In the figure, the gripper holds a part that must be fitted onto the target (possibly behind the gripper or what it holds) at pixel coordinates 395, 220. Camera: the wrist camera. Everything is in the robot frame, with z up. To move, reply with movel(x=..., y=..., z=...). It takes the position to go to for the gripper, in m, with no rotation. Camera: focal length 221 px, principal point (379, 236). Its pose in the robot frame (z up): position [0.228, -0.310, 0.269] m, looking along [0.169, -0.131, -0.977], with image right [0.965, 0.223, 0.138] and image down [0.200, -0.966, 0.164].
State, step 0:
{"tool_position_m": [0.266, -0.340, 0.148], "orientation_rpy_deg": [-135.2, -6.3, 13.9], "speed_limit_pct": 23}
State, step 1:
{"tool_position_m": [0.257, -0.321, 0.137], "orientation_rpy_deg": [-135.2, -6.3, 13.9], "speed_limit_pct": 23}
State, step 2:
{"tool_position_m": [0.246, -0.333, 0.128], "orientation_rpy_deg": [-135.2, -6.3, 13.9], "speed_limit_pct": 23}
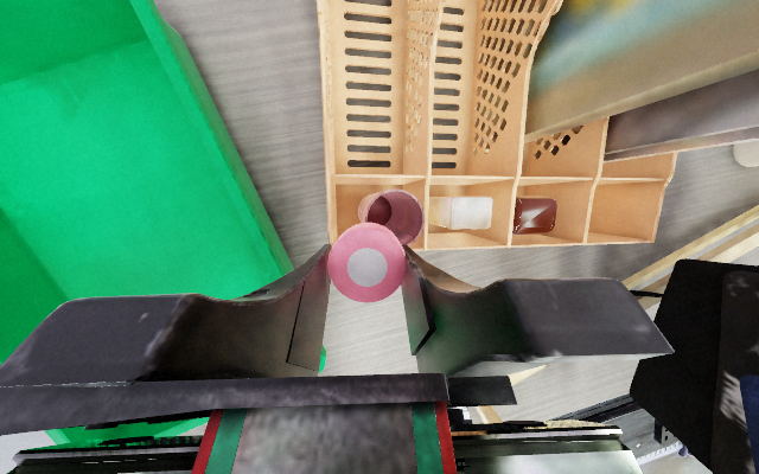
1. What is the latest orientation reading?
[-135.2, -6.3, 13.9]
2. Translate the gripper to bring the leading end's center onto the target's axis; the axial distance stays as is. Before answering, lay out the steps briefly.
Now at [0.246, -0.333, 0.128]
Move by [0.014, 0.027, 0.000]
x: 0.246 + 0.014 = 0.260
y: -0.333 + 0.027 = -0.306
z: 0.128 + 0.000 = 0.128
So: movel(x=0.260, y=-0.306, z=0.128)
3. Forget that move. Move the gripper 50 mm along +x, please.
movel(x=0.296, y=-0.333, z=0.128)
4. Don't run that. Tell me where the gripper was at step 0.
[0.266, -0.340, 0.148]
